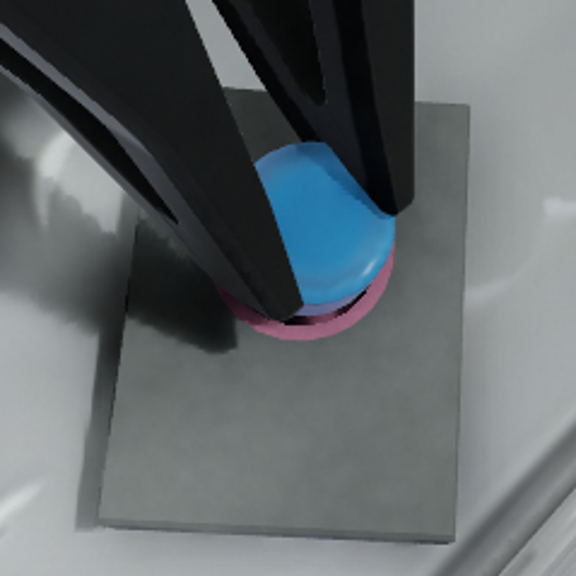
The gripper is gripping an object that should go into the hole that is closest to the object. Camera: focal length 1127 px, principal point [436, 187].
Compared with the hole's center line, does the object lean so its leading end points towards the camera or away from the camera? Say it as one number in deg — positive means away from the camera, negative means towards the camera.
5
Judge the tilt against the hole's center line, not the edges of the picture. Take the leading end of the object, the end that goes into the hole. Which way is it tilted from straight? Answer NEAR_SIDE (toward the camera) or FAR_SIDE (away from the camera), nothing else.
FAR_SIDE
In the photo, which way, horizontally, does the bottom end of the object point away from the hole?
Left
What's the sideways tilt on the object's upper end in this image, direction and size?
Right, 5°
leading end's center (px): [306, 241]
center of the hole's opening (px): [301, 249]
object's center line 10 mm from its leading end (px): [311, 223]
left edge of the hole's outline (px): [222, 257]
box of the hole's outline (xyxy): [222, 175, 379, 325]
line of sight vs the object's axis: 13 degrees
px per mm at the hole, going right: 7.8
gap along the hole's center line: 3 mm
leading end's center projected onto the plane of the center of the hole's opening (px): [306, 248]
